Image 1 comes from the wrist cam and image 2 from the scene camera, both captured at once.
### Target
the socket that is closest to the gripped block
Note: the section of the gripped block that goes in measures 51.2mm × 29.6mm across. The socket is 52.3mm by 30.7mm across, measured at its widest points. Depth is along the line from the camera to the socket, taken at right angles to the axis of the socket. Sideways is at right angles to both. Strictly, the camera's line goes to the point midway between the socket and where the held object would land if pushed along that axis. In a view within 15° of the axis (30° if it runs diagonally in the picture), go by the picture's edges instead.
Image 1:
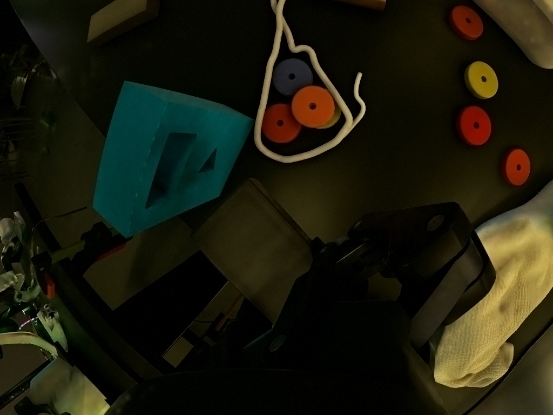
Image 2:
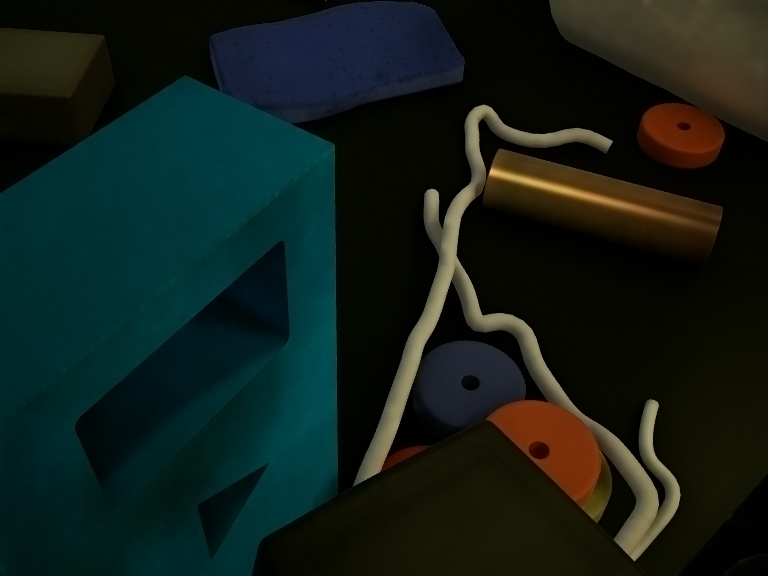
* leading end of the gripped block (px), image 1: (222, 204)
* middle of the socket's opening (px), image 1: (170, 170)
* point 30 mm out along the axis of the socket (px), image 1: (206, 193)
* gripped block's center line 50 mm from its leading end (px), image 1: (276, 263)
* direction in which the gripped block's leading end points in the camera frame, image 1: [-0.67, -0.74, -0.02]
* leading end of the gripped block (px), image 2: (363, 518)
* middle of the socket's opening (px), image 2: (199, 374)
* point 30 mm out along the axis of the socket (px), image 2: (328, 455)
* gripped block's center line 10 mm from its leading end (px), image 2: (399, 562)
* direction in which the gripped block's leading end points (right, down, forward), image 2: [-0.61, -0.60, 0.51]
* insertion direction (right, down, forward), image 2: [-0.82, -0.43, 0.36]
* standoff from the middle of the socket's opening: 40.1 mm
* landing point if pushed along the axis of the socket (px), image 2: (192, 406)
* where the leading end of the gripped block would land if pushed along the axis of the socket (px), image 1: (175, 173)
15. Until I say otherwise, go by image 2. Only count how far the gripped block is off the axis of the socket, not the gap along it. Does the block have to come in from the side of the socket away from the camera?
Yes
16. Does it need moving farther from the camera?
No.
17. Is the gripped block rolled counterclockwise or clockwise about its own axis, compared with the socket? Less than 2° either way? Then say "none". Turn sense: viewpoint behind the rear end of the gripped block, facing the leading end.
clockwise
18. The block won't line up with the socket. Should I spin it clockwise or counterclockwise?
Spin it 13° counterclockwise.
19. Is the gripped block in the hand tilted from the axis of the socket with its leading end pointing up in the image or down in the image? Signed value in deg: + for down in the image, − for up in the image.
-17
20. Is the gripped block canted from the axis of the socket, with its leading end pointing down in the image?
no
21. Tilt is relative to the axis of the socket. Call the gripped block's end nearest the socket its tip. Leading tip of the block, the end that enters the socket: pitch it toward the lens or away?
Toward the lens
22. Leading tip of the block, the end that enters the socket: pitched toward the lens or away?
Away
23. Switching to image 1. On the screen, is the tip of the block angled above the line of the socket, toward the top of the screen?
Yes
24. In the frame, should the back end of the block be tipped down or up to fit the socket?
up
